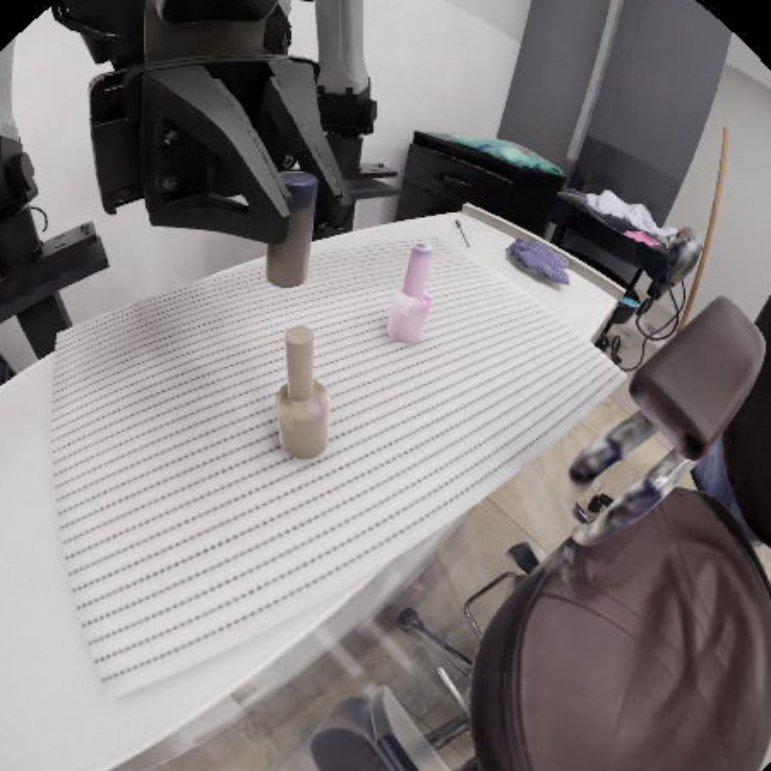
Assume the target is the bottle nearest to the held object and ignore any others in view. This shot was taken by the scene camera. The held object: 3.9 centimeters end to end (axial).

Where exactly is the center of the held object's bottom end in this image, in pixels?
(286, 276)
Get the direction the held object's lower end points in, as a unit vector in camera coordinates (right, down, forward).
[-0.21, 0.55, 0.81]
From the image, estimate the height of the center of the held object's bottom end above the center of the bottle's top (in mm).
25.7 mm
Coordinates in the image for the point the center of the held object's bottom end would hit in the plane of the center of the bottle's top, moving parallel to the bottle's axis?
(288, 332)
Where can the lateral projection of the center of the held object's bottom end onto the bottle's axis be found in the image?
(299, 278)
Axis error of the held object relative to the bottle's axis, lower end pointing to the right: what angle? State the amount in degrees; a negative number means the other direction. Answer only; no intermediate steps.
-4
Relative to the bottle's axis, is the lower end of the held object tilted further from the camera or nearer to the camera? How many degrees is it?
Further, 6 deg
